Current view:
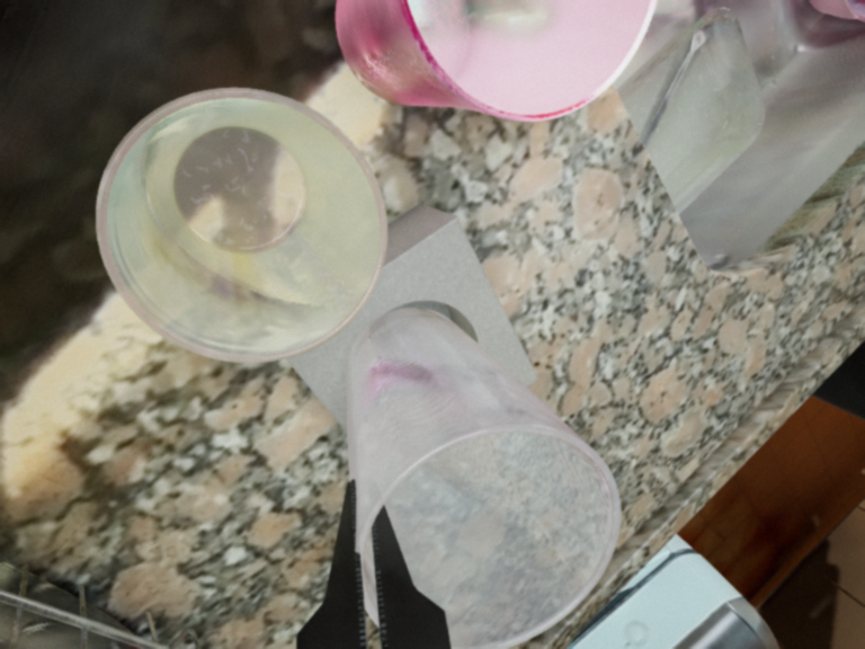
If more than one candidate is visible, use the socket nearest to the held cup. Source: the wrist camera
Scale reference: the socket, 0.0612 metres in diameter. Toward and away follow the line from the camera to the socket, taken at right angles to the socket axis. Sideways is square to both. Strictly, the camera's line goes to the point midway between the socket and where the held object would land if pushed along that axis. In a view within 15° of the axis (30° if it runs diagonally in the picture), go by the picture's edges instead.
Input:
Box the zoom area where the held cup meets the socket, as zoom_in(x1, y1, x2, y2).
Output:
zoom_in(140, 139, 650, 649)
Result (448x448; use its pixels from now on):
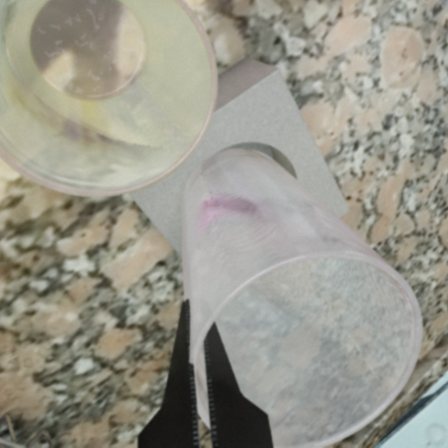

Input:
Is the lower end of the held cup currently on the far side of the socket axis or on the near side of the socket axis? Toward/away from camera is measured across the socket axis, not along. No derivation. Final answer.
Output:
near side

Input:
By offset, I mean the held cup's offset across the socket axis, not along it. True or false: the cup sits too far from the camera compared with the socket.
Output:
False

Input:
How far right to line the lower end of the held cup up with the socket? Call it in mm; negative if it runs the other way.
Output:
3.8

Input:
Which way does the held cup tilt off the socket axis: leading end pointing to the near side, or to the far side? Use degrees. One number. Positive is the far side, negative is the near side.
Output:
6.6

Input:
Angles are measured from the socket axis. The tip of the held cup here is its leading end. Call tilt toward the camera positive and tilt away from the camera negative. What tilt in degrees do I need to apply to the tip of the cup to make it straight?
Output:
+6.6°

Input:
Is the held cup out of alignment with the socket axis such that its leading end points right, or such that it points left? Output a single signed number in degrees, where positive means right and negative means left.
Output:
5.3

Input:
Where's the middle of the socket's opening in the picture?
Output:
x=244, y=198

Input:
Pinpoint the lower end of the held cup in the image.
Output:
x=236, y=199

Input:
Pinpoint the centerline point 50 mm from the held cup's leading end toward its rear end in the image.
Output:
x=259, y=247

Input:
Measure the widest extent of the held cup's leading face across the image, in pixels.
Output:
108 px

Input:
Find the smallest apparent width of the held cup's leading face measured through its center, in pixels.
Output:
97 px

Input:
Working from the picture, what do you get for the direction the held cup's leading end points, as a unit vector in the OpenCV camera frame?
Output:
[-0.23, -0.31, 0.92]

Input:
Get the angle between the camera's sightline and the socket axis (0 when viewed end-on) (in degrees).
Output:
31.9 deg

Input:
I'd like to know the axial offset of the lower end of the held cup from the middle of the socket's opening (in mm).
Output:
5.3 mm

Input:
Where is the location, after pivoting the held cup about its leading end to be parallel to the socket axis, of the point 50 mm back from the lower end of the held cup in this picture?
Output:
x=275, y=249

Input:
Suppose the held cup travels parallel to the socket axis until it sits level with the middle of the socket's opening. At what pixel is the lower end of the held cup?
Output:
x=233, y=195
